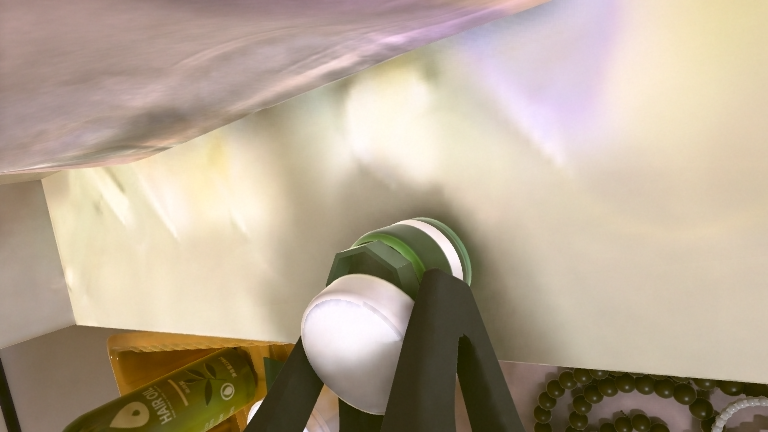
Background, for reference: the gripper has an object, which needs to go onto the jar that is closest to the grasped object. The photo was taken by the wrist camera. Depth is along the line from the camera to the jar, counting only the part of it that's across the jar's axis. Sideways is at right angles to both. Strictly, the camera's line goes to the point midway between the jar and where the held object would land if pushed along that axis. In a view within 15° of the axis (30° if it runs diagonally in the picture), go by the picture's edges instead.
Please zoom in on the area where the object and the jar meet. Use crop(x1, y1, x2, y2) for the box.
crop(180, 122, 490, 432)
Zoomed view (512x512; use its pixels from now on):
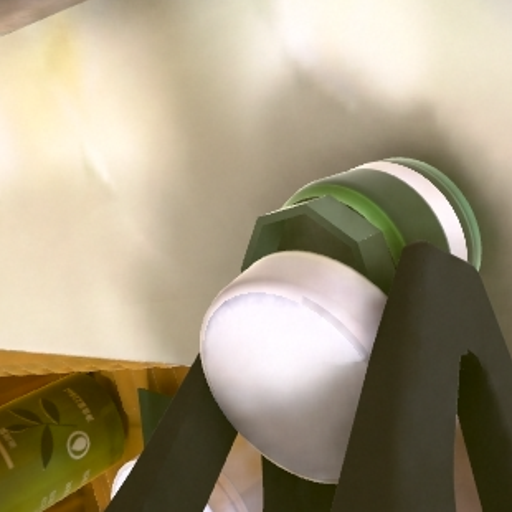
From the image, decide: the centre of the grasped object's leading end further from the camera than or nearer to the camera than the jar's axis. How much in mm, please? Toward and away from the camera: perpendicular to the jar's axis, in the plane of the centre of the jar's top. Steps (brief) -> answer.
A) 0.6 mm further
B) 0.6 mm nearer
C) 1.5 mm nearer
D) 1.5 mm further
Leading end at [325, 350], jar at [305, 289]
Gap along the axis ≈ 3.7 mm
Pushed straight on, it lands at [341, 340]
Its miss has a component of 7.5 px nearer to the camera
Scale that way ≈ 4.87 px/mm
Offset = 7.5 / 4.87 = 1.5 mm
=> C
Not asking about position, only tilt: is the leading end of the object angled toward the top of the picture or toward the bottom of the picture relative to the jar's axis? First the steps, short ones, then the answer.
Leading end at [325, 350]
10 mm back along its center line: [286, 389]
If it were straight, that would be at [279, 377]
The difference has a component of 13.8 px toward the bottom of the picture
At about 7.65 px/mm, that's 13.8 / 7.65 = 1.8 mm
Its rear end leans asin(1.8 / 10) = 10° that way, so its leading end points toward the top of the picture
=> up
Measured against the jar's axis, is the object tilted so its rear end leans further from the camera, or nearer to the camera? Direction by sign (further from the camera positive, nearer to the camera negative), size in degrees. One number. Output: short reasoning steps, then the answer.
Leading end at [325, 350]
10 mm back along its center line: [286, 389]
If it were straight, that would be at [279, 377]
The difference has a component of 0.0 px nearer to the camera
At about 5.02 px/mm, that's 0.0 / 5.02 = 0.0 mm
Its rear end leans asin(0.0 / 10) = 0° that way
=> 0
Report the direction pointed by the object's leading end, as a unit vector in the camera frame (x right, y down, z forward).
[0.51, -0.34, 0.79]
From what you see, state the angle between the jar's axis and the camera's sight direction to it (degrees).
45°
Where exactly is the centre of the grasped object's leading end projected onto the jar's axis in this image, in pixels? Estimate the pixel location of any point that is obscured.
[289, 297]
